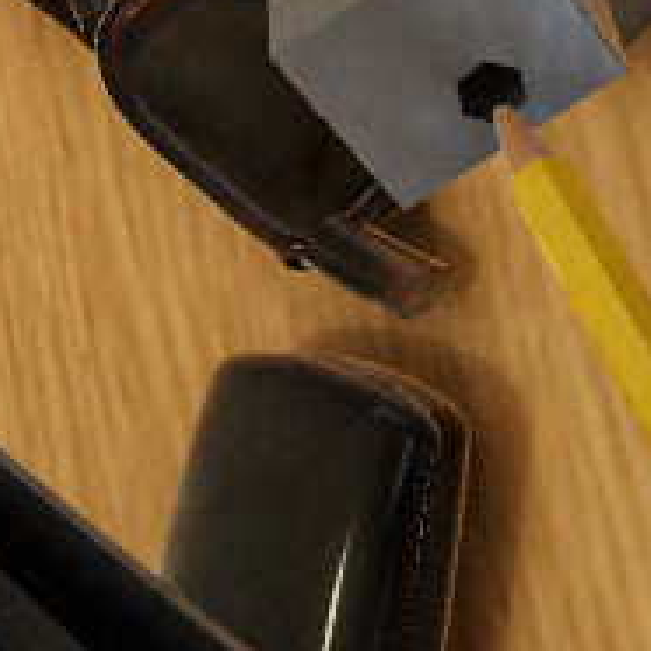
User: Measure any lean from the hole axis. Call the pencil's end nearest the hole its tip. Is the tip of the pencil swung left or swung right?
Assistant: It's swung left.

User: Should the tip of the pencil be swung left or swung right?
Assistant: It should be swung right.

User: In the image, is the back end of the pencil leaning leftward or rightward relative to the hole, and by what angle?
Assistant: Rightward, 12°

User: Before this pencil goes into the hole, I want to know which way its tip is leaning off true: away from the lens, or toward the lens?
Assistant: Toward the lens

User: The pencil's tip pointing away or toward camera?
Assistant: toward

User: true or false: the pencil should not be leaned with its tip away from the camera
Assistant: false
